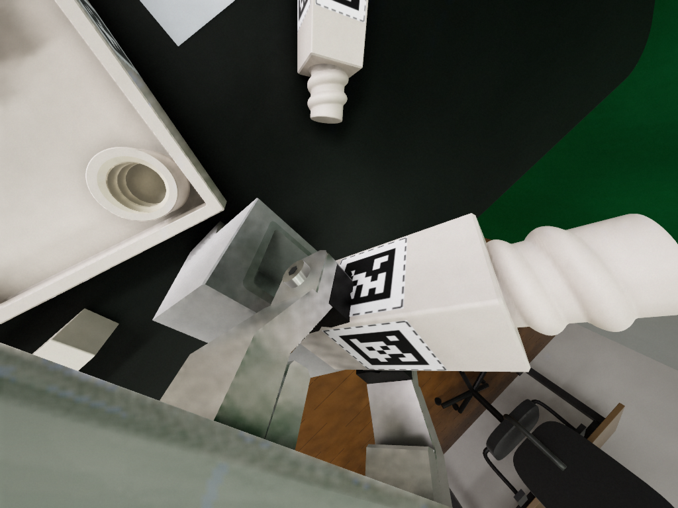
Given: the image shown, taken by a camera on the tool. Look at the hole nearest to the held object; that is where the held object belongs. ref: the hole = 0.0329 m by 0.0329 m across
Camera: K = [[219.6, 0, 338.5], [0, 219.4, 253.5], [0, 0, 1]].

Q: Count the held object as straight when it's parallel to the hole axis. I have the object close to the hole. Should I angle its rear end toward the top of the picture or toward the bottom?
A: Top
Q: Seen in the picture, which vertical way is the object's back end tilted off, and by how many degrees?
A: Down, 7.5°
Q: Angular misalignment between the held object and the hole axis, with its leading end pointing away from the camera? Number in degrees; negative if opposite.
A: 6.8
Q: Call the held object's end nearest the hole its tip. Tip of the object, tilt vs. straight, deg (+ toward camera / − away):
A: -6.8°
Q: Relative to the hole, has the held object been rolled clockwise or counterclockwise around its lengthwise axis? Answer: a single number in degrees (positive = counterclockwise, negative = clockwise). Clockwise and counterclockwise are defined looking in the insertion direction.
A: -6.3
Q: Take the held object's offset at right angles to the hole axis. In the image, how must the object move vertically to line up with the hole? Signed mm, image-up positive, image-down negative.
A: +22.3 mm
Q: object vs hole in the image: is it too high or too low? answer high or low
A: low
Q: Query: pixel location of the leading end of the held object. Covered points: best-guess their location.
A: [323, 317]
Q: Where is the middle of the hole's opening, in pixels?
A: [294, 273]
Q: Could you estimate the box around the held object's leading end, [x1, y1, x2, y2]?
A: [282, 267, 350, 370]
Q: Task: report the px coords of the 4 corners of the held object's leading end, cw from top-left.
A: [312, 267], [350, 307], [334, 370], [282, 331]
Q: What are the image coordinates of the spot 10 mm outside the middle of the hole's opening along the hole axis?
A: [310, 264]
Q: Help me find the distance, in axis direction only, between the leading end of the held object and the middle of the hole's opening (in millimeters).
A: 6.9 mm
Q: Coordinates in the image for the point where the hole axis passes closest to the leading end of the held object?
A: [305, 267]
